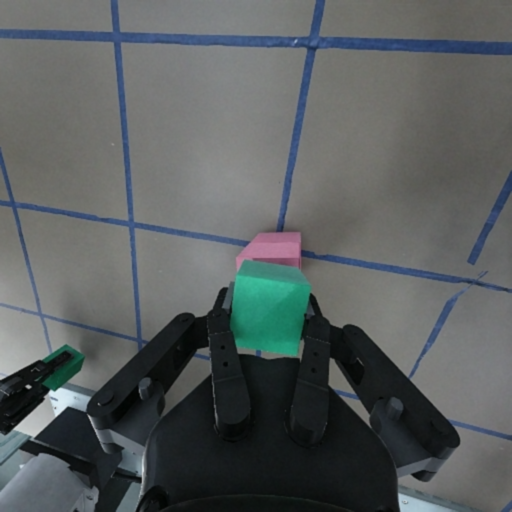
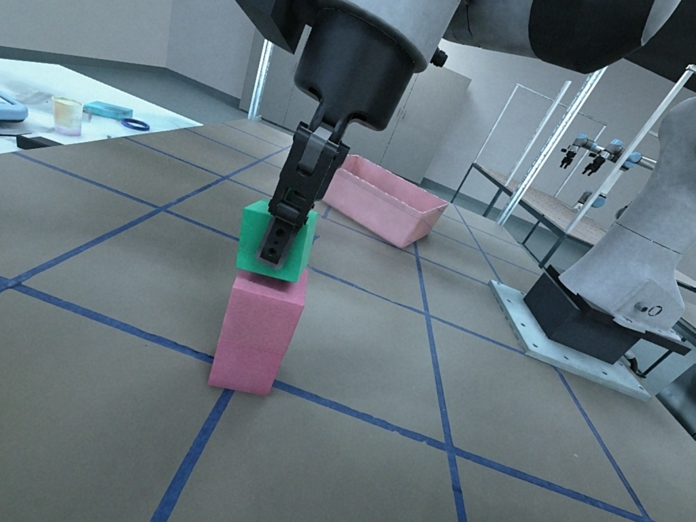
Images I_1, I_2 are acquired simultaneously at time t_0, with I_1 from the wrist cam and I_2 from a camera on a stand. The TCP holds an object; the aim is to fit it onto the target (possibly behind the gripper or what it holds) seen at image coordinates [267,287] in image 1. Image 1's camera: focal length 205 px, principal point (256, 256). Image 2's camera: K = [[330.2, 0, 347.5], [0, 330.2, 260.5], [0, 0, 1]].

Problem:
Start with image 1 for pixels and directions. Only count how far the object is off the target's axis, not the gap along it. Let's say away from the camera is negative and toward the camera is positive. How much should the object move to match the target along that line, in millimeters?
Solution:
-2.9 mm
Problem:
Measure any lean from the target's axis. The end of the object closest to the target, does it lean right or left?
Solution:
It leans left.
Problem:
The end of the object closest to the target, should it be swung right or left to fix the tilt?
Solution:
It should be swung right.
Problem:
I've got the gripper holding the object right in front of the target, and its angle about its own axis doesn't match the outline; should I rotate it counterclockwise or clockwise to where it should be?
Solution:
Rotate it 11° counterclockwise.
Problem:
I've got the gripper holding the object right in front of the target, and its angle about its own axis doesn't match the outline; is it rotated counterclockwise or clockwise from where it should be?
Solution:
It's rotated 11° clockwise from where it should be.
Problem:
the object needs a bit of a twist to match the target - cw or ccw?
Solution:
ccw
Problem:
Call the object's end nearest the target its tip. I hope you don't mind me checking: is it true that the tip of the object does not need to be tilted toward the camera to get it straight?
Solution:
No
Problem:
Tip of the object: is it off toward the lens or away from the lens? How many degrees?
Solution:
Away from the lens, 9°
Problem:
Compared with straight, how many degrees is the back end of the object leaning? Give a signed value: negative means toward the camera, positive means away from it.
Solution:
-9°
